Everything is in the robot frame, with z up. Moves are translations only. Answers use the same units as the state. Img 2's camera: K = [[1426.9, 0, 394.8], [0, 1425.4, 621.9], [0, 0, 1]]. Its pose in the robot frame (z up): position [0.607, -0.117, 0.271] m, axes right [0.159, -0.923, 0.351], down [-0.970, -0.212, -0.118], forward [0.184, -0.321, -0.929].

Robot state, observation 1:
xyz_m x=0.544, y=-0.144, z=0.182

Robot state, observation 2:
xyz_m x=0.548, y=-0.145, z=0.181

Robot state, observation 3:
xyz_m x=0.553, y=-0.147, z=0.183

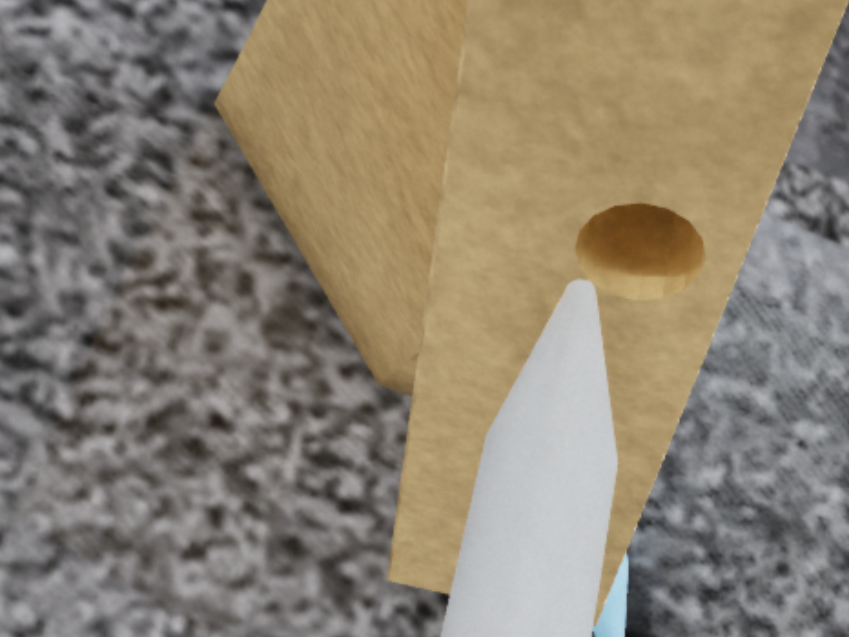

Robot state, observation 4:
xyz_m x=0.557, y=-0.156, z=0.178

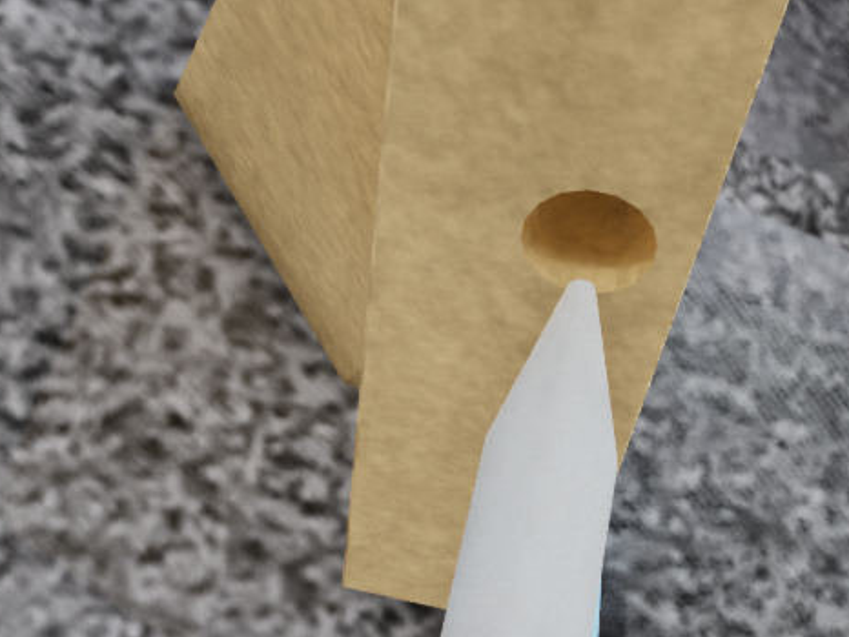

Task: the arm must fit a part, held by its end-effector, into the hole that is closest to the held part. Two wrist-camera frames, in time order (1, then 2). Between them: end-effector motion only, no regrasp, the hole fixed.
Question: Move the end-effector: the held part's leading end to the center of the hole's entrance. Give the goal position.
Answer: x=0.565, y=-0.158, z=0.173
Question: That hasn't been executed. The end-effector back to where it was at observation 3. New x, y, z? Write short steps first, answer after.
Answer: Now at x=0.557, y=-0.156, z=0.178
Move by x=-0.004, y=0.009, z=0.005
x: 0.557 - 0.004 = 0.553
y: -0.156 + 0.009 = -0.147
z: 0.178 + 0.005 = 0.183
Final answer: x=0.553, y=-0.147, z=0.183
